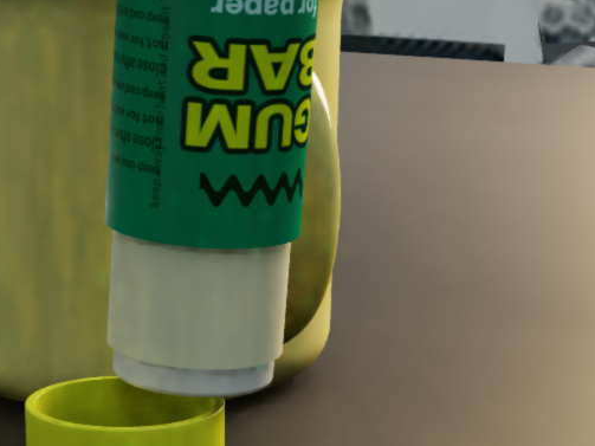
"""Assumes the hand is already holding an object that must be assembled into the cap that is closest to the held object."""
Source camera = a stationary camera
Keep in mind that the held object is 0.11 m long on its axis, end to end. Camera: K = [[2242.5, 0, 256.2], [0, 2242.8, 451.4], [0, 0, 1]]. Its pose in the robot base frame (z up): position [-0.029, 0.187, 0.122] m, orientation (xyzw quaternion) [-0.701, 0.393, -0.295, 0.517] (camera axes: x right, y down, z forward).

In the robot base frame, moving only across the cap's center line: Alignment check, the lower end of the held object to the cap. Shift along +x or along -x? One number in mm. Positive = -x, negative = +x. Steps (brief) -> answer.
Move right ≈ -10.4 mm, along [0.55, -0.83, 0.00]
Move farther from the camera ≈ -3.1 mm, along [0.83, 0.55, 0.00]
x: -10.4 × 0.55 + -3.1 × 0.83 = -8.3 mm
=> +8.3
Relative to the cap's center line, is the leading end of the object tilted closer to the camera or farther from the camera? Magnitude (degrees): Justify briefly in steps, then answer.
Leading end at (192, 375)
50 mm back along its center line: (214, 51)
If it were straight, that would be at (192, 49)
The difference has a component of 0.8 px closer to the camera
At about 0.83 px/mm, that's 0.8 / 0.83 = 1.0 mm
Its top leans asin(1.0 / 50) = 1° that way, so its leading end points farther from the camera
=> 1° farther
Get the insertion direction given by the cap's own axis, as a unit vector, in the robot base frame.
[0.00, 0.00, -1.00]
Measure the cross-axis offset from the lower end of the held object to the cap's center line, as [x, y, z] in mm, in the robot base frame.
[-8.3, 7.0, 0.0]
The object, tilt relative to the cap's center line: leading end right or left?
Left
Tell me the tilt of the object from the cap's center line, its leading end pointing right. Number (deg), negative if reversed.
-4
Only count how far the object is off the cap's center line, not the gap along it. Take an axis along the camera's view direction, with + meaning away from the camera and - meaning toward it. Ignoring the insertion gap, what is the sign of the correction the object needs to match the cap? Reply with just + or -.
-
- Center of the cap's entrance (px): (125, 401)
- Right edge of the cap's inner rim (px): (215, 401)
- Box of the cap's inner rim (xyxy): [35, 378, 214, 426]
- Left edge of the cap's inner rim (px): (34, 402)
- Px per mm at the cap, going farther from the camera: 1.8
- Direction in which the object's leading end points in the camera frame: [-0.07, 0.95, 0.31]
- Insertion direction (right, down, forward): [-0.01, 0.96, 0.29]
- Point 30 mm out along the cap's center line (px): (123, 208)
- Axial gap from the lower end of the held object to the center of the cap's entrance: 3.2 mm
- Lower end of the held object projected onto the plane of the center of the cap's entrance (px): (192, 395)
